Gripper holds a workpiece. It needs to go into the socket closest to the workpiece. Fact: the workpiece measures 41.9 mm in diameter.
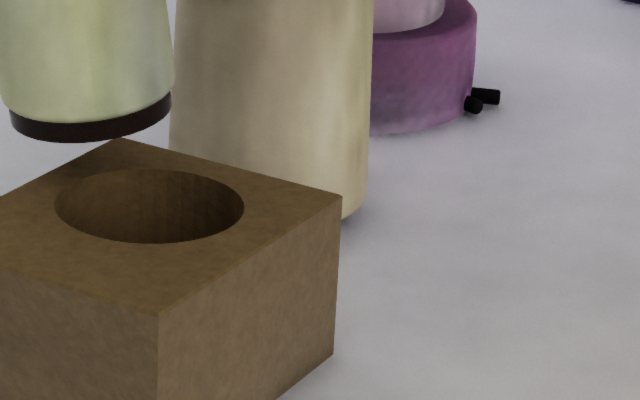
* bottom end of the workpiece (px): (91, 110)
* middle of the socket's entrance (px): (149, 204)
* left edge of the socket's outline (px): (54, 203)
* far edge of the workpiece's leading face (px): (92, 81)
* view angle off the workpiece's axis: 68°
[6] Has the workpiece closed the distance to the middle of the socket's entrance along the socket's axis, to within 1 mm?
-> no
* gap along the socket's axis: 15 mm
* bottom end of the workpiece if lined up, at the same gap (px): (150, 145)
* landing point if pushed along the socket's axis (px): (91, 167)
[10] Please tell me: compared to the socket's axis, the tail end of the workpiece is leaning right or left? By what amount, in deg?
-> left, 7°
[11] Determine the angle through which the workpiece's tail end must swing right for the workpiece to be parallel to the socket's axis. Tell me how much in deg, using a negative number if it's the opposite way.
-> +7
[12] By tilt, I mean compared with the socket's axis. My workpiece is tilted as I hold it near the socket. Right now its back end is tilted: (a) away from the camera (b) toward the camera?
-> b
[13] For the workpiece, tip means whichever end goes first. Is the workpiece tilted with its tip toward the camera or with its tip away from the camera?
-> It's tilted 2° with its tip away from the camera.
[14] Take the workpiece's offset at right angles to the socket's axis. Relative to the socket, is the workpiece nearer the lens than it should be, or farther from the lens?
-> Farther
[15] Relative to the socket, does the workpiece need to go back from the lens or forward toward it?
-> Forward toward the lens, 23 mm.
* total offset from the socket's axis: 27 mm
